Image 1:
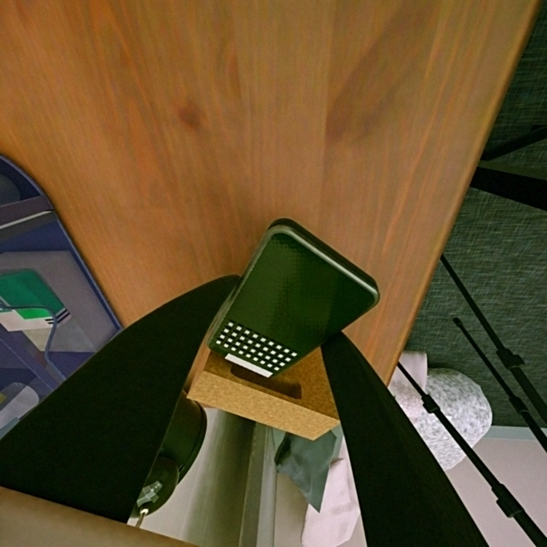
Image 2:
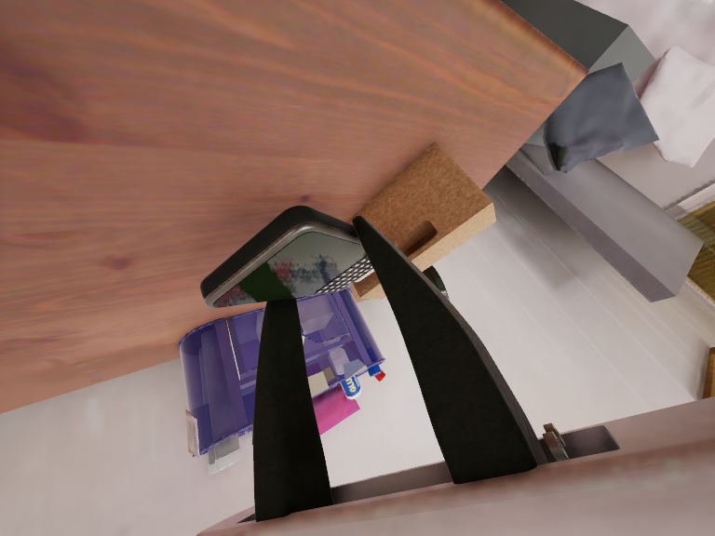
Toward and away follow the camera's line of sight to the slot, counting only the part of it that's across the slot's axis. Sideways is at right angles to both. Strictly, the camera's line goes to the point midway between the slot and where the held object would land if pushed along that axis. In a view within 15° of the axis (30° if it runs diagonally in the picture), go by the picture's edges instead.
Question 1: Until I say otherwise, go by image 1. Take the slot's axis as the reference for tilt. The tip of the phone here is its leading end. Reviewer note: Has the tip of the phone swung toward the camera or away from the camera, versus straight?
The tip has swung 7° away from the camera.
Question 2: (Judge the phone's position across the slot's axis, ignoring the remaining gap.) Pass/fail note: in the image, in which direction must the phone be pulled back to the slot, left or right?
Right
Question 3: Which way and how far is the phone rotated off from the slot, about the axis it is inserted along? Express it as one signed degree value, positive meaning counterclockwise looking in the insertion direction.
-3°
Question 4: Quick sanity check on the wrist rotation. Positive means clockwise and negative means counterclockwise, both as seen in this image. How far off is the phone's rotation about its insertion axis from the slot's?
3°
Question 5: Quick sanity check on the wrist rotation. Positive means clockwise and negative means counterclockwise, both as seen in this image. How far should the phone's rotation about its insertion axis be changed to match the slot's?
-3°
